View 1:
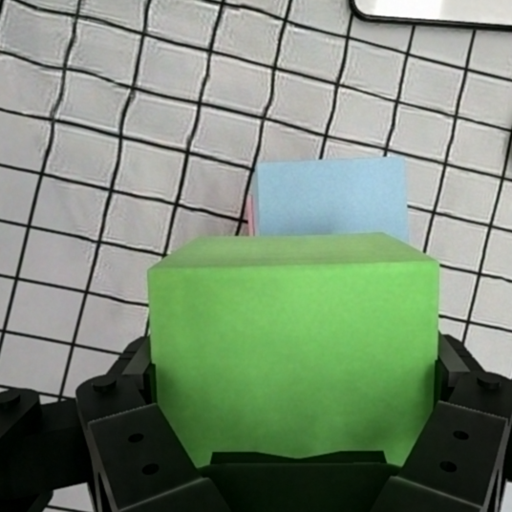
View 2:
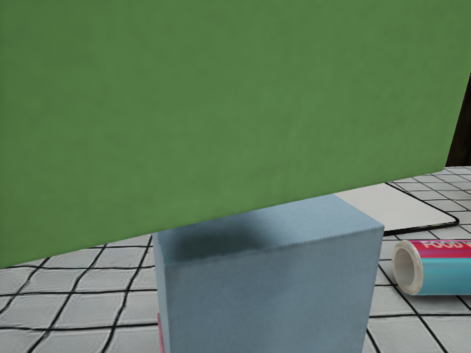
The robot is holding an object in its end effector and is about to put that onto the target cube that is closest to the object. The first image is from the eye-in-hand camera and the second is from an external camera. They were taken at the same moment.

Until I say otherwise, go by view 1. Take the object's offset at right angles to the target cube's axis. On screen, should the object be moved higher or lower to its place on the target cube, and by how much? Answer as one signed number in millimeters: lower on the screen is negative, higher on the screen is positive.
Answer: +34.1 mm
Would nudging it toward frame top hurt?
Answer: No
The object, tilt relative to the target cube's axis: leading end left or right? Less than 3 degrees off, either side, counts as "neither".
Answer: Right
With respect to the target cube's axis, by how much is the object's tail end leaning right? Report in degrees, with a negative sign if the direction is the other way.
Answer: -5.5
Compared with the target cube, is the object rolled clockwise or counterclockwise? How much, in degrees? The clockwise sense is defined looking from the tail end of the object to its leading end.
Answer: Clockwise, 2.0 degrees
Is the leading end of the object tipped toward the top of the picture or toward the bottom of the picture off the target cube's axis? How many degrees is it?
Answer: Up, 6.8 degrees
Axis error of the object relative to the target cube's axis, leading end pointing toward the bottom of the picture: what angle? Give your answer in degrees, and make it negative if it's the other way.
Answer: -6.8
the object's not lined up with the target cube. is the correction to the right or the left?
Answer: to the right
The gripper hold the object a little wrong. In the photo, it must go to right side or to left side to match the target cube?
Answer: Right side
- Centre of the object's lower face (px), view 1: (292, 321)
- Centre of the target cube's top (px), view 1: (336, 236)
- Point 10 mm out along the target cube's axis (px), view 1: (340, 236)
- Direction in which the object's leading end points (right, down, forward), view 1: [-0.02, -0.15, 0.99]
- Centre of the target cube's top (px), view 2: (245, 196)
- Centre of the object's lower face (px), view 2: (192, 141)
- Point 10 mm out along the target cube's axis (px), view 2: (245, 172)
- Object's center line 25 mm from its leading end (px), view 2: (177, 22)
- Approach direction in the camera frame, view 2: [-0.01, 0.94, 0.33]
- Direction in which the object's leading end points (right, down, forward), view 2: [0.05, 0.89, 0.46]
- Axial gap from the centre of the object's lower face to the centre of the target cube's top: 30.7 mm
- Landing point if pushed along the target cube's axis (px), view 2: (196, 253)
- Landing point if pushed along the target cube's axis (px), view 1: (284, 310)
